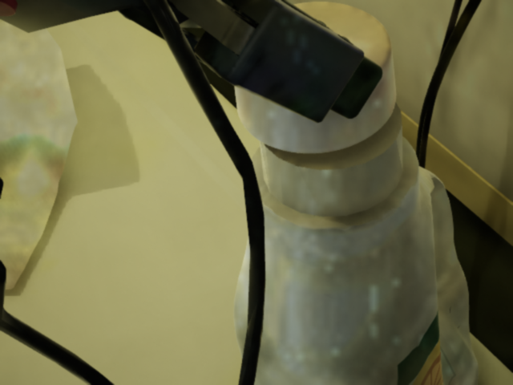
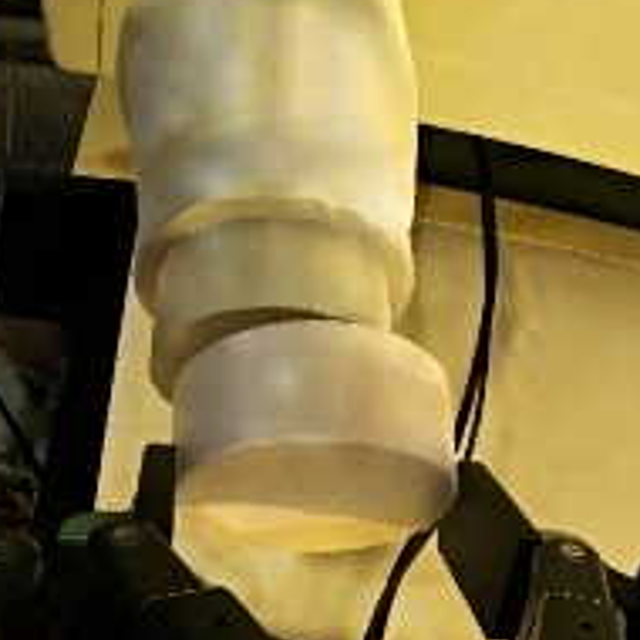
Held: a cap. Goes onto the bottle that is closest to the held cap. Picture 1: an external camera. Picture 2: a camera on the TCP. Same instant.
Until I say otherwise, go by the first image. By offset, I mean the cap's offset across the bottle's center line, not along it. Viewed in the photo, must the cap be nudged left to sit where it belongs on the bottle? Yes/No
No
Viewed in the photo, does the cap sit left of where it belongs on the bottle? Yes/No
Yes
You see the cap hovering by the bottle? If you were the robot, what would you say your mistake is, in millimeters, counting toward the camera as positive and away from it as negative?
-7.9 mm
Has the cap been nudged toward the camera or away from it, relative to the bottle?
Away from it
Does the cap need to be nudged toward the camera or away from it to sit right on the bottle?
Toward it
